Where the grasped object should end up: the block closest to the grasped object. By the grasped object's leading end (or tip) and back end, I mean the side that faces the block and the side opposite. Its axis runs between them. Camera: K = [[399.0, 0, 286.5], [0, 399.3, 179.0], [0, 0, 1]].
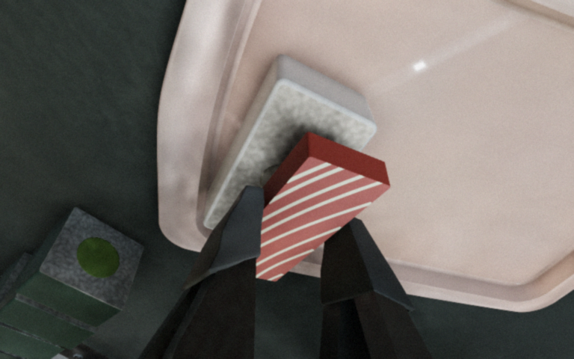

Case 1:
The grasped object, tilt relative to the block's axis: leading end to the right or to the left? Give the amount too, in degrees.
1° right
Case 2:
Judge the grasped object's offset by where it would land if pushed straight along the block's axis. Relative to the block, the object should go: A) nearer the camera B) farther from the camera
A
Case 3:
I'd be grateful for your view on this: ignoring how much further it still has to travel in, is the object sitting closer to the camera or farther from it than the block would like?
farther
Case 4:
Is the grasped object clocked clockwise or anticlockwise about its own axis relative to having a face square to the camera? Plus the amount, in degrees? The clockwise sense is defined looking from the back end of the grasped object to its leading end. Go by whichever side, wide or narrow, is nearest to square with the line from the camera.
29° clockwise
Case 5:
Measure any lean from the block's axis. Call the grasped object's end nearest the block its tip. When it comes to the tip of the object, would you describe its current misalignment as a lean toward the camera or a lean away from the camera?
Toward
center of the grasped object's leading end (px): (288, 210)
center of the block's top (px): (281, 182)
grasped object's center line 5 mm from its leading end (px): (288, 222)
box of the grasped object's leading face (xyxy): [214, 130, 387, 261]
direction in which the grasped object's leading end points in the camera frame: [-0.02, -0.79, 0.61]
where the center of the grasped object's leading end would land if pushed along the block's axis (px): (287, 188)
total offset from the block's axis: 3.7 mm
